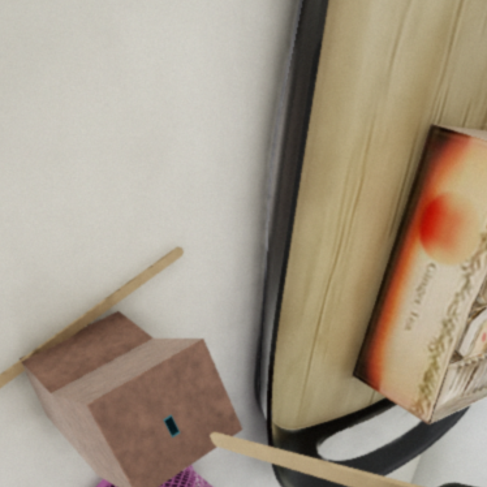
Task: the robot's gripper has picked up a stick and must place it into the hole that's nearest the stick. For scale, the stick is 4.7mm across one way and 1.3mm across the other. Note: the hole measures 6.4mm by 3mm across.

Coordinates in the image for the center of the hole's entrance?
(171, 426)
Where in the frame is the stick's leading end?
(212, 438)
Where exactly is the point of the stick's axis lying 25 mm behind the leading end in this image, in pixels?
(259, 451)
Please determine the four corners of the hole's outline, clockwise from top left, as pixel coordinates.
(164, 420), (171, 416), (178, 431), (172, 435)
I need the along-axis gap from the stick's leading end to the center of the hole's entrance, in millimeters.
30
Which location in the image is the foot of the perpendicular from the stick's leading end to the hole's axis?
(213, 438)
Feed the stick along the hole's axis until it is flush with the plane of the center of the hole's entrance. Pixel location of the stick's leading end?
(170, 425)
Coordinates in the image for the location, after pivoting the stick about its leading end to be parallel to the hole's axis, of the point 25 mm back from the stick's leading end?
(258, 451)
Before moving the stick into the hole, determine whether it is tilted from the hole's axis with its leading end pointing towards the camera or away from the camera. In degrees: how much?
1 degree towards
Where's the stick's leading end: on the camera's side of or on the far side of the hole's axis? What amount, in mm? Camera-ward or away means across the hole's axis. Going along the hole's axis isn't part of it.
0 mm
